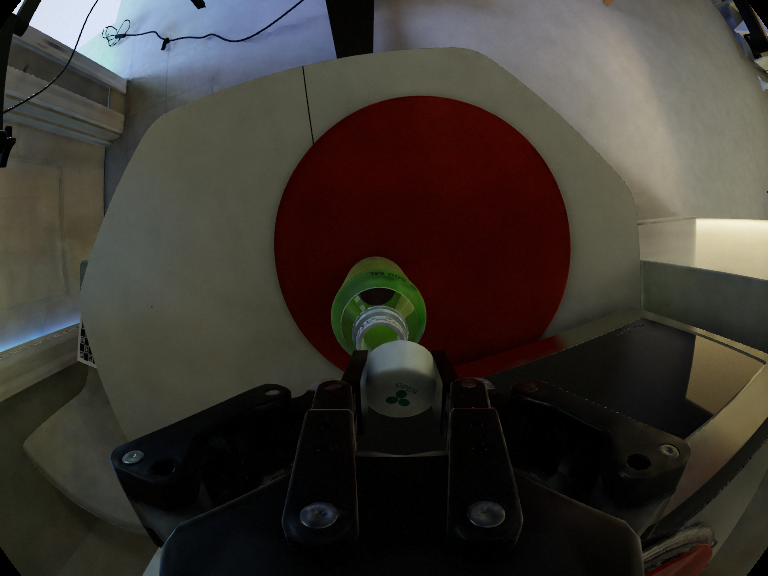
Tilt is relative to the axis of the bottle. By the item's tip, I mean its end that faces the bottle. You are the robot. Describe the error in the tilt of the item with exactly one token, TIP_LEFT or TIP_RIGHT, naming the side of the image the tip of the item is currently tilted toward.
TIP_RIGHT
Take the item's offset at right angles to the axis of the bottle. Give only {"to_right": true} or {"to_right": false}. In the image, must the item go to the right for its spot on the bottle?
{"to_right": false}
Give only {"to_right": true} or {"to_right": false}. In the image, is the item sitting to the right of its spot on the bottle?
{"to_right": true}
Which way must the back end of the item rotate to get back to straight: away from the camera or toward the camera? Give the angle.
Toward the camera, 18°
